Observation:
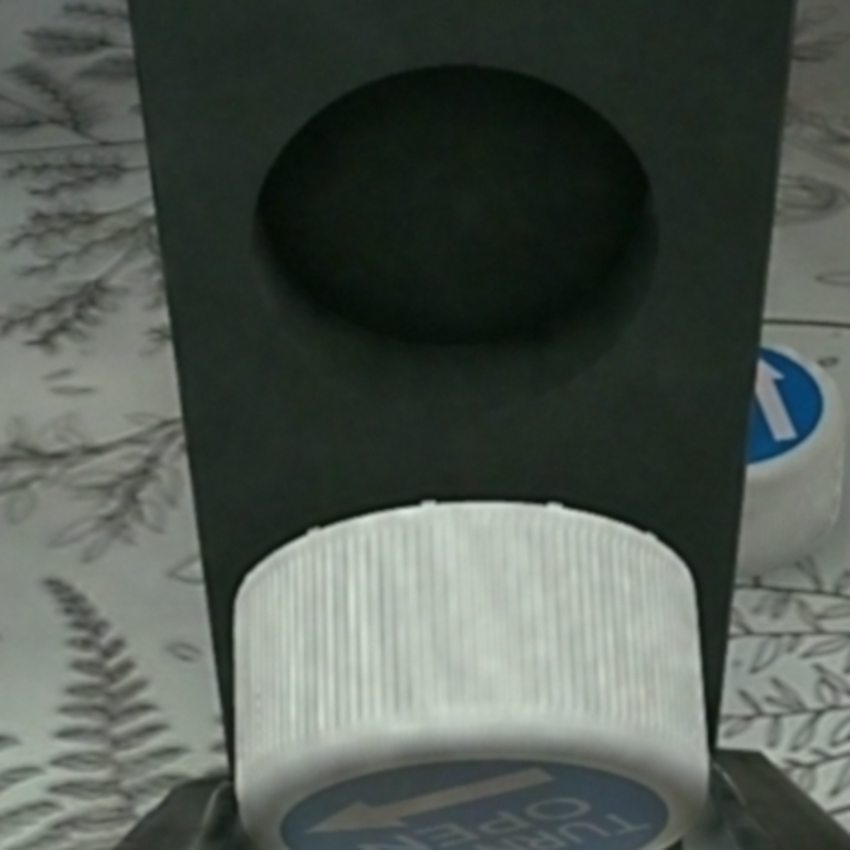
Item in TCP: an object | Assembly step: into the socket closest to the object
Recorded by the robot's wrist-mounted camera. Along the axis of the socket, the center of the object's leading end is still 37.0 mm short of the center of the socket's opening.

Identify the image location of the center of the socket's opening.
(455, 250)
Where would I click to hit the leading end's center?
(464, 604)
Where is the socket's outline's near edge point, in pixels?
(447, 64)
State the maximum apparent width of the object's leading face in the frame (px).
457 px
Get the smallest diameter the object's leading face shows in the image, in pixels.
194 px
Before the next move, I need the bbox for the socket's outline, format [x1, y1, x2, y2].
[251, 64, 658, 412]
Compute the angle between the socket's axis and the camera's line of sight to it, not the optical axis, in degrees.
34°
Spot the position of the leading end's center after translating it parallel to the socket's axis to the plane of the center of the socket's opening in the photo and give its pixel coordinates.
(450, 281)
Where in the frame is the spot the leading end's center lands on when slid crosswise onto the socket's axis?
(470, 572)
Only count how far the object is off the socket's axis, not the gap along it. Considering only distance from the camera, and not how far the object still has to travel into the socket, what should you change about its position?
Move it closer to the camera
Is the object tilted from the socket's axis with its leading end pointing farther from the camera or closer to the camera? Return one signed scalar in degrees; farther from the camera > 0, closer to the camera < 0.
-22
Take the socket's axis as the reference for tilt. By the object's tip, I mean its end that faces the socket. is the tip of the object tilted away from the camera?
no
